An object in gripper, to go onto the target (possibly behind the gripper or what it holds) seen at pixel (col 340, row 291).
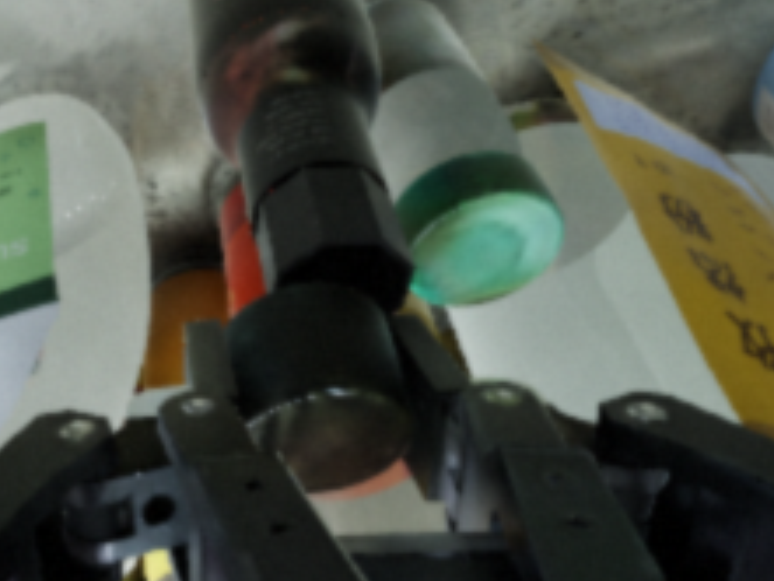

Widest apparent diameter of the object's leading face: 171 px
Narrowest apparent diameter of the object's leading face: 111 px

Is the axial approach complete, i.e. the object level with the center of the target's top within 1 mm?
No
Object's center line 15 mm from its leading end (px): (313, 401)
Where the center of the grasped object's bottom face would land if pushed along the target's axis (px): (297, 326)
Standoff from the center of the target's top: 4.5 mm
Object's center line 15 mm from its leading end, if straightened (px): (313, 402)
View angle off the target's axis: 47°
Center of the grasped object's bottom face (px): (300, 343)

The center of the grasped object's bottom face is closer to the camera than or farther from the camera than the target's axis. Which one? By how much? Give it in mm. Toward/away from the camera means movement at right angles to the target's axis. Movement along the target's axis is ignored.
7.4 mm farther

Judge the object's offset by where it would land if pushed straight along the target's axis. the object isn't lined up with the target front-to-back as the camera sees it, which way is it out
back, away from the camera
